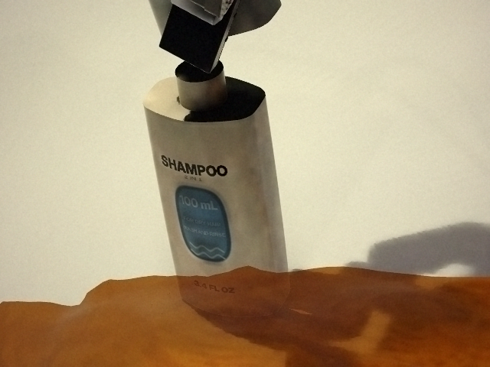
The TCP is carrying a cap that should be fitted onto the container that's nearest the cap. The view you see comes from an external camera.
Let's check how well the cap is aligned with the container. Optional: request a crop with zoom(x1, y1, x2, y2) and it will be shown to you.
zoom(100, 0, 310, 210)
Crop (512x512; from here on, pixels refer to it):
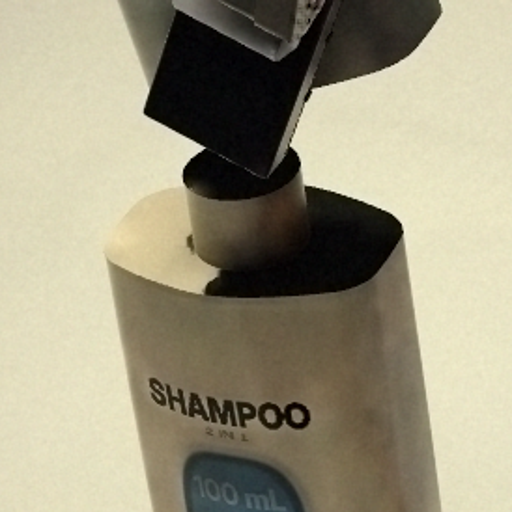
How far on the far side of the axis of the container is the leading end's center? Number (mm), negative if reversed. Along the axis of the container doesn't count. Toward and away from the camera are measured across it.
3
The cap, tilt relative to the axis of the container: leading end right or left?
Right
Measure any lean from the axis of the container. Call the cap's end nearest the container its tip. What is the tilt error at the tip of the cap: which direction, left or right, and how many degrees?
Right, 10.0°
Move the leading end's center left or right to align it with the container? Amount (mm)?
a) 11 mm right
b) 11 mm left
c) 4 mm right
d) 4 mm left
b
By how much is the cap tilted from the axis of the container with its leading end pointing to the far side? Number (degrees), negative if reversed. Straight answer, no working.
-6.1
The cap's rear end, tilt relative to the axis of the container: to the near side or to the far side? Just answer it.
Far side
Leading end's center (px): (293, 47)
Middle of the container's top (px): (240, 168)
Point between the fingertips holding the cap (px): (265, 76)
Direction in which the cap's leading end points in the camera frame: [0.30, 0.82, 0.49]
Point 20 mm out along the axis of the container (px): (221, 54)
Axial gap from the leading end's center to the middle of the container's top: 18 mm
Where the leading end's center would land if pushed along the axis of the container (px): (308, 147)
